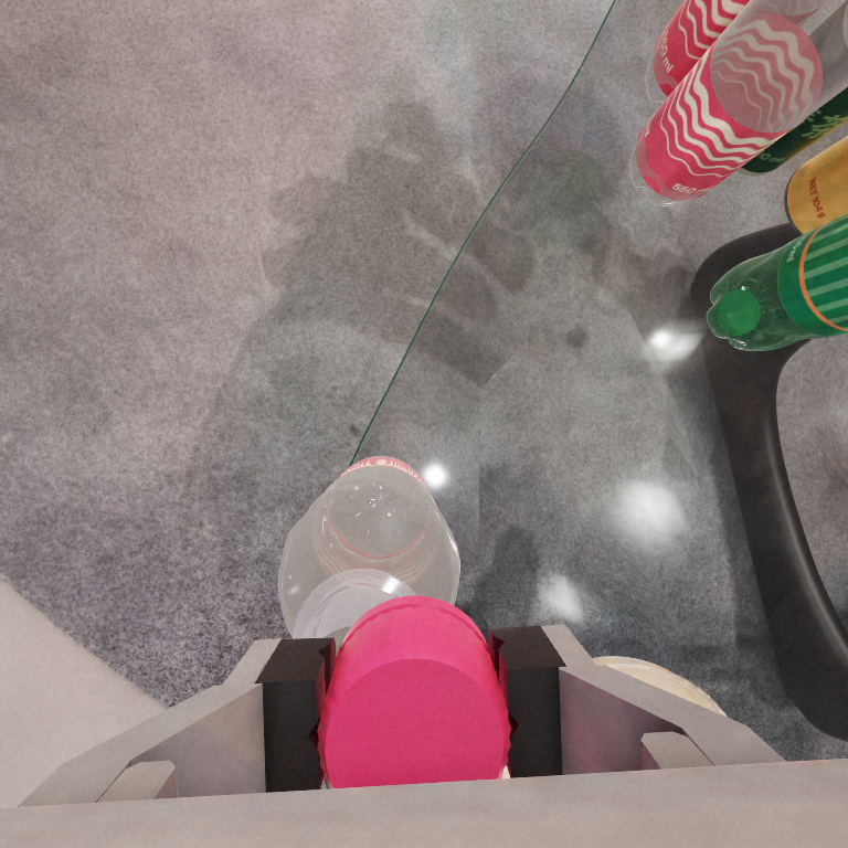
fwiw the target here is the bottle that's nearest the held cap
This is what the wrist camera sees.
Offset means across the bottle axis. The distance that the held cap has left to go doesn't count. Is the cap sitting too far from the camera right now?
No

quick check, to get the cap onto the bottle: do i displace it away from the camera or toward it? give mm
away from the camera, 3 mm

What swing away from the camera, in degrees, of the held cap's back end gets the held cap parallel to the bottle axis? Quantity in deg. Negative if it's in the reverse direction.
0

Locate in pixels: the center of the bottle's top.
x=356, y=678

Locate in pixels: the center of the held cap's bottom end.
x=414, y=674

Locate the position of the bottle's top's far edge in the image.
x=354, y=741

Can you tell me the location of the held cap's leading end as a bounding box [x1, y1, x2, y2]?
[334, 595, 493, 754]

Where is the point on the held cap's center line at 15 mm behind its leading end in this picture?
x=414, y=728

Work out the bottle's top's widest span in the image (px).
129 px

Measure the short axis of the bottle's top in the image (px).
121 px

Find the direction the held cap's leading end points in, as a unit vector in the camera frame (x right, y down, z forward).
[-0.03, 0.00, 1.00]

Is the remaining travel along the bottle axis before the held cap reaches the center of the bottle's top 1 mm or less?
No

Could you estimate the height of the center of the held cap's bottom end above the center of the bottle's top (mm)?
5 mm

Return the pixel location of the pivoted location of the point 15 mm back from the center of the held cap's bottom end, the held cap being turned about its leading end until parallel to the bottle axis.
x=418, y=727

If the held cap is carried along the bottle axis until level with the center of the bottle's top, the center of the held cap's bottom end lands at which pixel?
x=412, y=662

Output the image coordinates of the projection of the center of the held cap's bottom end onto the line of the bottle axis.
x=354, y=692
